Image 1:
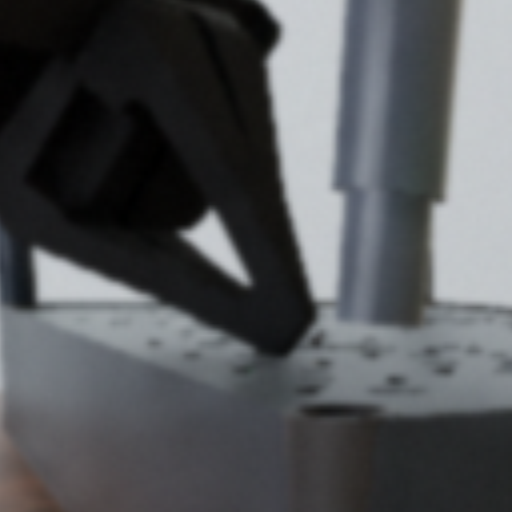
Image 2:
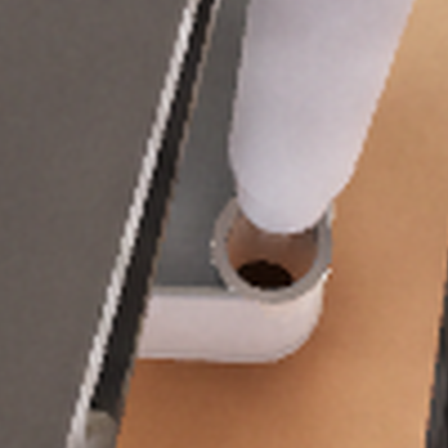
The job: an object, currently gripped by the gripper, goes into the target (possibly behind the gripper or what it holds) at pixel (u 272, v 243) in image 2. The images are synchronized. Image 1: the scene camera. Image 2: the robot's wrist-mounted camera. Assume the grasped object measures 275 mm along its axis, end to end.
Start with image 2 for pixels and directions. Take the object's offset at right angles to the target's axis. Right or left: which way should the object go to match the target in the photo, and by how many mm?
Left, 0.9 mm
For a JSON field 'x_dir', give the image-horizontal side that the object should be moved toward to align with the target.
left
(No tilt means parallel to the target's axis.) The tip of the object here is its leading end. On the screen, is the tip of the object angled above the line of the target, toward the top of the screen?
No
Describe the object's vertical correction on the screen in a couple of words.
Move it down
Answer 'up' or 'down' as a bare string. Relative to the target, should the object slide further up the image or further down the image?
down
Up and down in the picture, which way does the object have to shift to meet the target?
Down
